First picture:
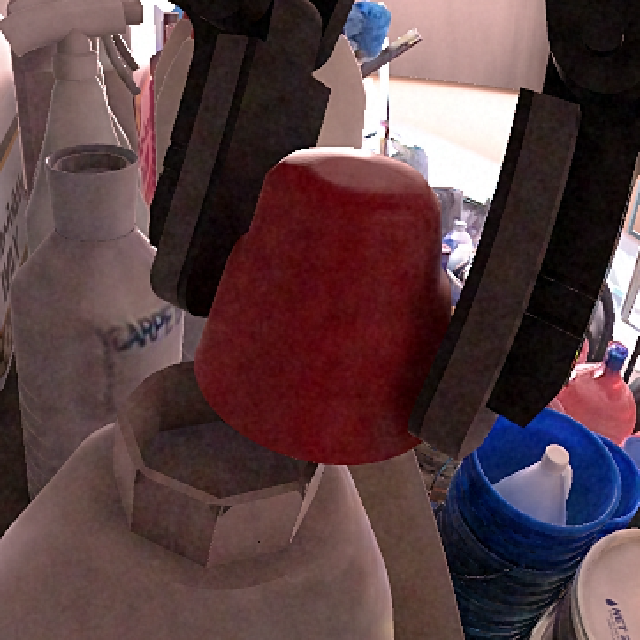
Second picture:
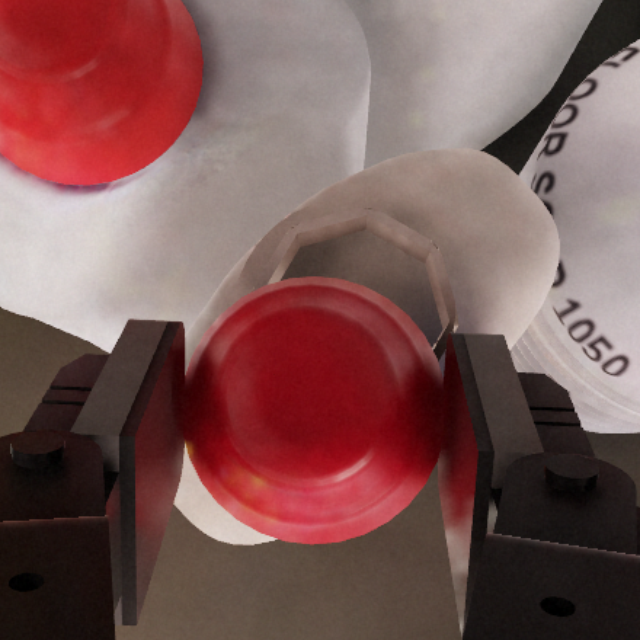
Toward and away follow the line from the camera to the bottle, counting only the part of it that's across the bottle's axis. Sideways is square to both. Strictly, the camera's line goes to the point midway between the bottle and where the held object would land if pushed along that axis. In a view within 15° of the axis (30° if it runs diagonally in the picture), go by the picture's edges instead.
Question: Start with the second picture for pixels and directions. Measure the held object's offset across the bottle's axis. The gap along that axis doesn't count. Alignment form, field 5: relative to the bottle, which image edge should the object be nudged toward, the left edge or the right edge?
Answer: Right edge

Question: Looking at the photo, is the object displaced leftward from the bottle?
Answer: Yes

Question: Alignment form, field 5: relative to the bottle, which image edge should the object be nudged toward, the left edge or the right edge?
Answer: Right edge

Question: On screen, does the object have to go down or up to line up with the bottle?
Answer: Up

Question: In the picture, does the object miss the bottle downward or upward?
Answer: It misses downward in the picture.
